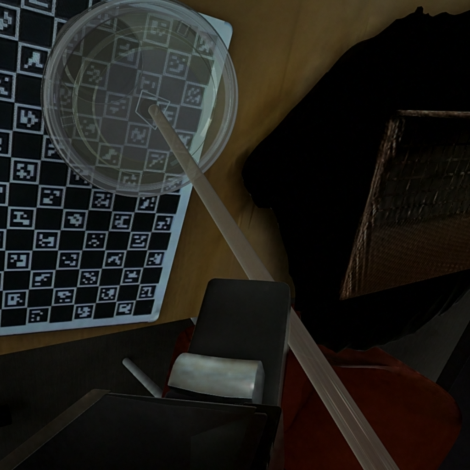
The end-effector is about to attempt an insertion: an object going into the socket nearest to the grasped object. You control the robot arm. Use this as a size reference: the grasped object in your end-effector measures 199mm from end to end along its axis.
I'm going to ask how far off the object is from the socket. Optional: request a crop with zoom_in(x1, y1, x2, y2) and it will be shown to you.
zoom_in(100, 60, 200, 160)
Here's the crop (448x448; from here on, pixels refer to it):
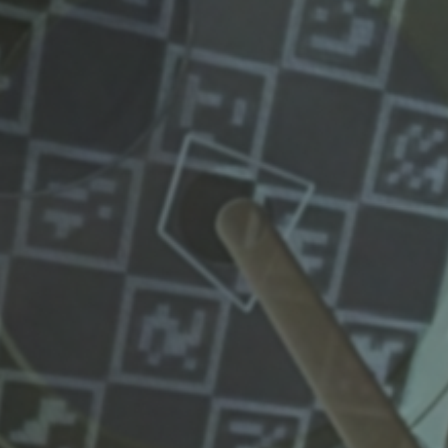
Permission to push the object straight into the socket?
Not yet. Tilt the object's tail end 4.0° right and 5.2° up in the image, pivoting on its leading end. Then push it straight in.
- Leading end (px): (242, 223)
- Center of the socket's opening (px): (240, 223)
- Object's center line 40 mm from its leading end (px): (338, 375)
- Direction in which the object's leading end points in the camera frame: [-0.37, -0.58, 0.72]
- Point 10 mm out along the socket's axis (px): (267, 248)
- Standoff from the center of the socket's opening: 0.7 mm
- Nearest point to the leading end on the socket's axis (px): (242, 225)
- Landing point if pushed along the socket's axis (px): (240, 222)
